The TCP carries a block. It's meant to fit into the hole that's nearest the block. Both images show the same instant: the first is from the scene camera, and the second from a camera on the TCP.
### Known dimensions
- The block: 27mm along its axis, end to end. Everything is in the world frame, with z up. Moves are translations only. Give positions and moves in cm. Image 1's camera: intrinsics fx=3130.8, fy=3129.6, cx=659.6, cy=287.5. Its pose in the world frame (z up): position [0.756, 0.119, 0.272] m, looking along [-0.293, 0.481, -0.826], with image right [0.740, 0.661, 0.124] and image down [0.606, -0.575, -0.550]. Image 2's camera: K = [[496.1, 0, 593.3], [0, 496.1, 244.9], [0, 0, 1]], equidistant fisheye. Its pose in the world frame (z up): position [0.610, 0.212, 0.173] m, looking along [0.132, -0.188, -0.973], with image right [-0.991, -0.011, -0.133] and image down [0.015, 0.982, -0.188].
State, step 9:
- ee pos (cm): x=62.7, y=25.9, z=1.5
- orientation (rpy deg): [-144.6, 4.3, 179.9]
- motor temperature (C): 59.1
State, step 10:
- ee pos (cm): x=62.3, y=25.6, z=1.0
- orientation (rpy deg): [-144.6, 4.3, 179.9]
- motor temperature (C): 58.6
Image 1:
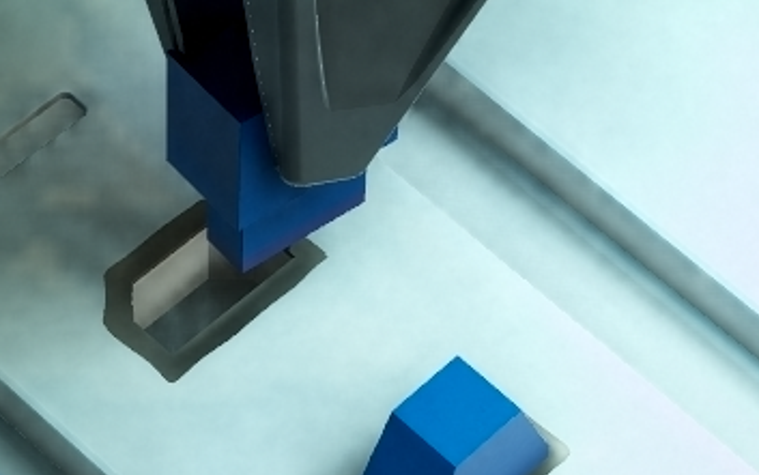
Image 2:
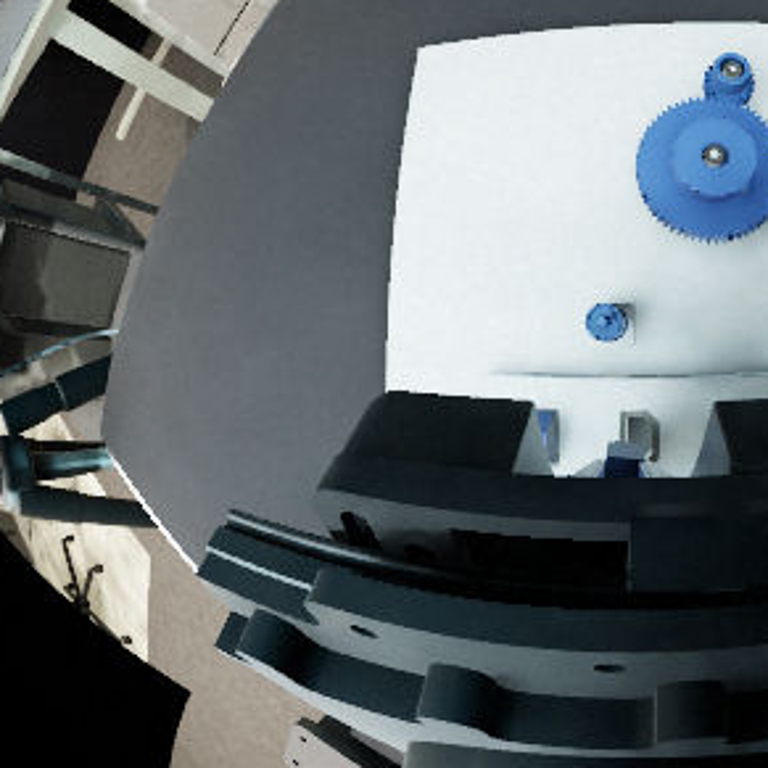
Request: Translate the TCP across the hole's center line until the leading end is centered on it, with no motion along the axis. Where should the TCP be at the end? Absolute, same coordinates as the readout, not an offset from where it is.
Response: x=61.7, y=25.0, z=1.0
